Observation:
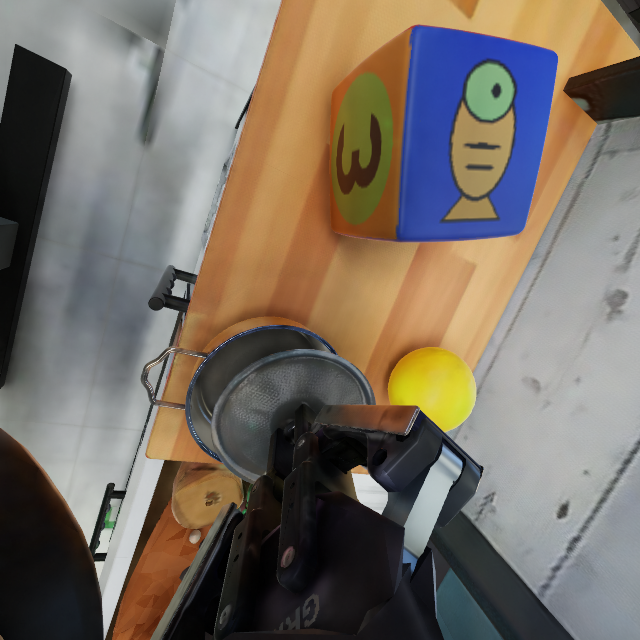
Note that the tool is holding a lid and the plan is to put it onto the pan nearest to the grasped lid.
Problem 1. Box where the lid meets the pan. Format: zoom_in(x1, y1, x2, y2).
zoom_in(170, 310, 500, 640)
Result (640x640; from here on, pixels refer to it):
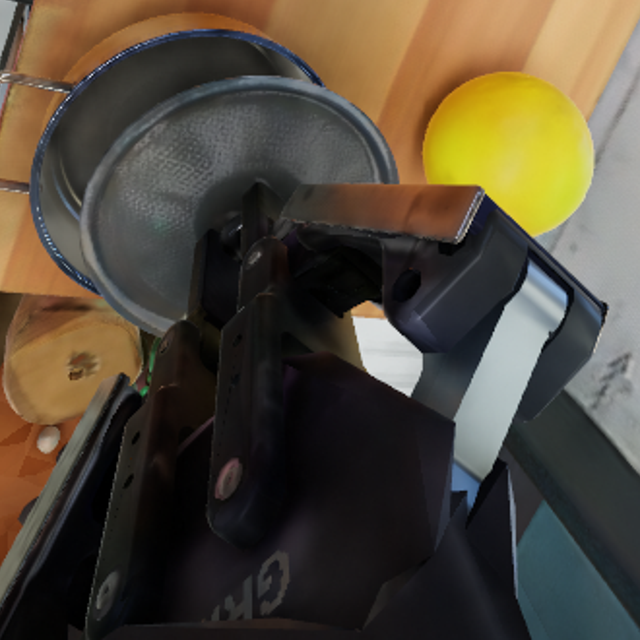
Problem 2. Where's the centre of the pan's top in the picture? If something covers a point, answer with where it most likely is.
(199, 178)
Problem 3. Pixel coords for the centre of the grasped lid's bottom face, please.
(246, 218)
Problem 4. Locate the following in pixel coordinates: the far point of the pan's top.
(248, 288)
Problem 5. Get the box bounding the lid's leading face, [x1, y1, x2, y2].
[81, 74, 397, 341]
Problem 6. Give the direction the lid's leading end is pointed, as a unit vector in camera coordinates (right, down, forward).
[-0.21, -0.34, 0.92]
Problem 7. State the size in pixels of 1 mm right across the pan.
3.3
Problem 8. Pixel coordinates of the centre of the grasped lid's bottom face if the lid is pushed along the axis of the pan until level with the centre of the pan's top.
(237, 197)
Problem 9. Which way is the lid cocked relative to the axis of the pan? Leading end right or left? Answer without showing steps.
Right
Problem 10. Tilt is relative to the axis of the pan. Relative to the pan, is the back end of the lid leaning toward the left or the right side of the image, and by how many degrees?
Toward the left side, 8.0 degrees
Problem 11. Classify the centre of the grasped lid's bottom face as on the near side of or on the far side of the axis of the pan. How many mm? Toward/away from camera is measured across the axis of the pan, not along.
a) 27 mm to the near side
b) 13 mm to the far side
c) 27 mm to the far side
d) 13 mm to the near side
b
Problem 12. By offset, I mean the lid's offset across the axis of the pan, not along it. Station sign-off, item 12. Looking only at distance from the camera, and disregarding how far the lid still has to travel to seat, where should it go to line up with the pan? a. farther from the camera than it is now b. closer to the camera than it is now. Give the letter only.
b
